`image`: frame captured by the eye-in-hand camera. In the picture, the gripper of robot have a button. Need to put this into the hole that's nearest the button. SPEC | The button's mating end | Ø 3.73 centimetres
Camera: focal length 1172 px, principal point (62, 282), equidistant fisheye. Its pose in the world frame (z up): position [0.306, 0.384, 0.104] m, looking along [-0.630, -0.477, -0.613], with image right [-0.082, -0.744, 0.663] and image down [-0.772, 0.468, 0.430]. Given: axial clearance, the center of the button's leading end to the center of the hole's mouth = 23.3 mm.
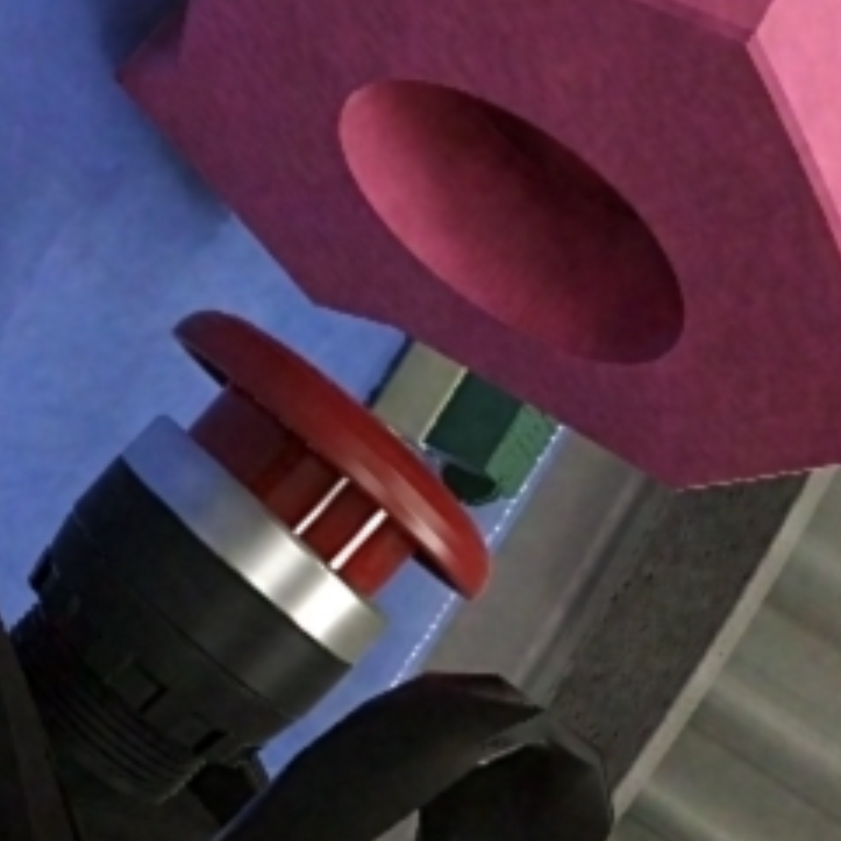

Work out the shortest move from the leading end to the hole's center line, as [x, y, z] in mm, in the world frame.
[-0.1, 0.0, 0.2]

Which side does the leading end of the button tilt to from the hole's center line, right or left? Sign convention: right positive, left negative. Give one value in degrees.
4

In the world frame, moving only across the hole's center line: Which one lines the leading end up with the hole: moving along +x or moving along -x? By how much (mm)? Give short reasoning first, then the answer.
Move right ≈ 0.2 mm, along [-0.35, -0.16, 0.92]
Move to the far side ≈ 0.0 mm, along [-0.84, -0.38, -0.38]
x: 0.2 × -0.35 + 0.0 × -0.84 = -0.1 mm
Answer: -x, 0.1 mm

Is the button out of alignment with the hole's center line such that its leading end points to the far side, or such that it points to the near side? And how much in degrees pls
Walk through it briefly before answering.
If it were straight, the button would be seen about 75° from end-on
It's seen about 84° from end-on
Its back end leans 84 - 75 = 9° to the far side, so its leading end points to the near side
Answer: near side, 9 degrees
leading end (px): (366, 416)
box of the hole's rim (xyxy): [339, 79, 684, 364]
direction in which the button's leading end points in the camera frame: [0.67, -0.74, 0.02]
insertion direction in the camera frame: [0.65, -0.74, 0.18]
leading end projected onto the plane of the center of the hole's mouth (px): (503, 230)
